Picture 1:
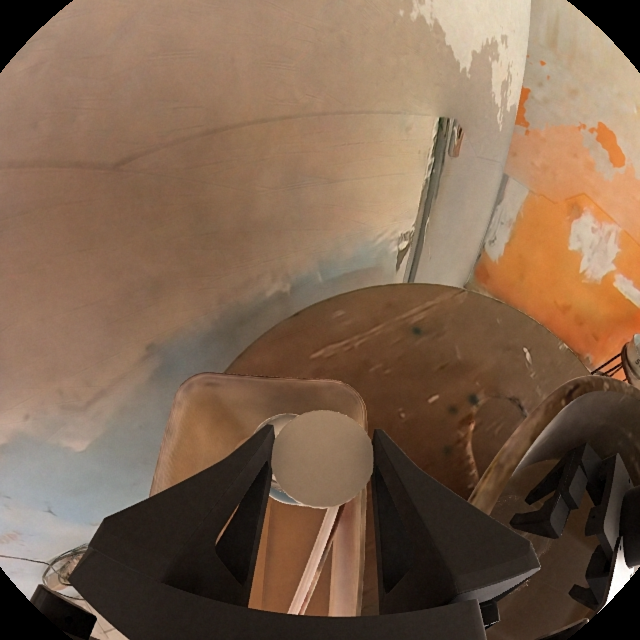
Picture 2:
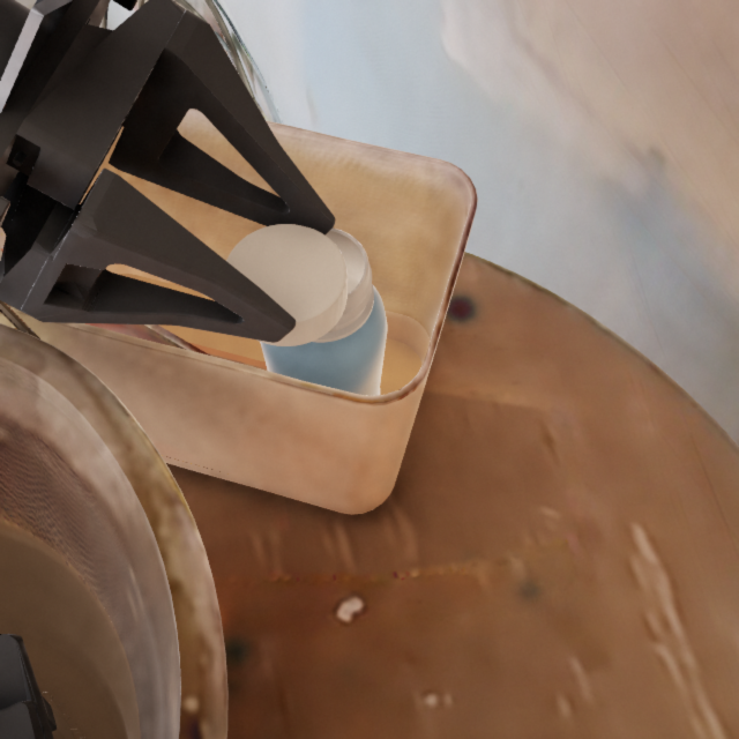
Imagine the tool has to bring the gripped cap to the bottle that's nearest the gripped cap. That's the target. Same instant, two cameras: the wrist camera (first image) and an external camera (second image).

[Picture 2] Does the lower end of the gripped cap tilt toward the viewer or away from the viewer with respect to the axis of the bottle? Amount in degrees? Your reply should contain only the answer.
1° away

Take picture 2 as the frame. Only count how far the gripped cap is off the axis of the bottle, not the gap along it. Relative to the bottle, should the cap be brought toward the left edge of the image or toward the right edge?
It should be brought toward the right edge.

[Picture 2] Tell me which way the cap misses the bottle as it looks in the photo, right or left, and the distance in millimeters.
Left, 12 millimeters

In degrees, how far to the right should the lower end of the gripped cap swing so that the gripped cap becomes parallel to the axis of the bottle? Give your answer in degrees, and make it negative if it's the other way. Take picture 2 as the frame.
1

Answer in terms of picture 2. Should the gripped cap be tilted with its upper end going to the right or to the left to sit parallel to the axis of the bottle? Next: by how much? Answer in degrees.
1° left

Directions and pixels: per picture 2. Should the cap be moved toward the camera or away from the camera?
away from the camera
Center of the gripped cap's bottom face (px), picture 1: (322, 463)
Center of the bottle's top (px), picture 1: (286, 448)
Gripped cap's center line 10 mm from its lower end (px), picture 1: (322, 458)
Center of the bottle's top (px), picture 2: (319, 264)
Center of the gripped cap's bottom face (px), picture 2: (287, 295)
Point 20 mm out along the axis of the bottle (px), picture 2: (317, 227)
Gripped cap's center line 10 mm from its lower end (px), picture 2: (285, 278)
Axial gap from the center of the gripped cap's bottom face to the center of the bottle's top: 1 mm
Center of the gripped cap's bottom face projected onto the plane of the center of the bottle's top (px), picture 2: (287, 297)
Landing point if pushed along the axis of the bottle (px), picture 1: (322, 463)

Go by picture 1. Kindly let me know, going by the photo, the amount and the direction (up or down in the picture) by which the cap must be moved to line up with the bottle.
Up, 7 mm

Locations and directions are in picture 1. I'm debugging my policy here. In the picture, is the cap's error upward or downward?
Downward

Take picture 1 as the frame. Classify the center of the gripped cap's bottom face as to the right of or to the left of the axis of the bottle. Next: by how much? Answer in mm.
16 mm right

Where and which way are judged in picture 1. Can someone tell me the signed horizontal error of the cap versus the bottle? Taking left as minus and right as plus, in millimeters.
+16 mm
